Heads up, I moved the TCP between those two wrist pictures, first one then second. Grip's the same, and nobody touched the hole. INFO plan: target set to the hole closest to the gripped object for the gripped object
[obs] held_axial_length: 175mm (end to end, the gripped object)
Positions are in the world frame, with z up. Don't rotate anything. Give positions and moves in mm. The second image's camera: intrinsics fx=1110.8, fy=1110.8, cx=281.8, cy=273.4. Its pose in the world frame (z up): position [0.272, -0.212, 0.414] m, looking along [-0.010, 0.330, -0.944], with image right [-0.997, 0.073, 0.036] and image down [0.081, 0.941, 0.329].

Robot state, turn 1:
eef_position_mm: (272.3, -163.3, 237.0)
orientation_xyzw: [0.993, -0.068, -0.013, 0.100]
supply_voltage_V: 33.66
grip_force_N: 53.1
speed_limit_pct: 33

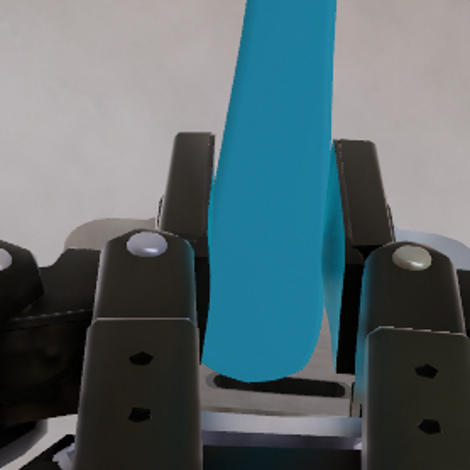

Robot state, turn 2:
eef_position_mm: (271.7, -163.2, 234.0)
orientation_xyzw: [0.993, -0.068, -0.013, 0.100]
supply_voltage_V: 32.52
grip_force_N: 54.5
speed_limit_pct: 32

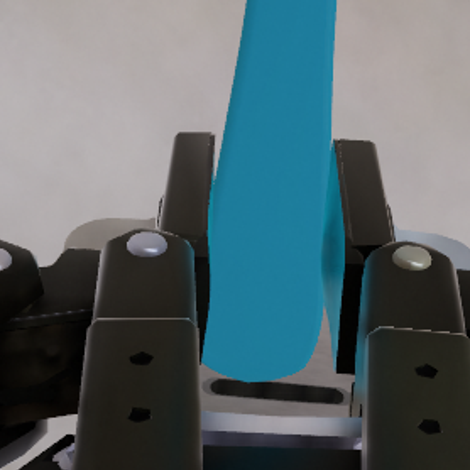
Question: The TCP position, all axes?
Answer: (271.7, -163.2, 234.0)

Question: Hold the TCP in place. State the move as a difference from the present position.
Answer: (0.0, 0.0, 0.0)
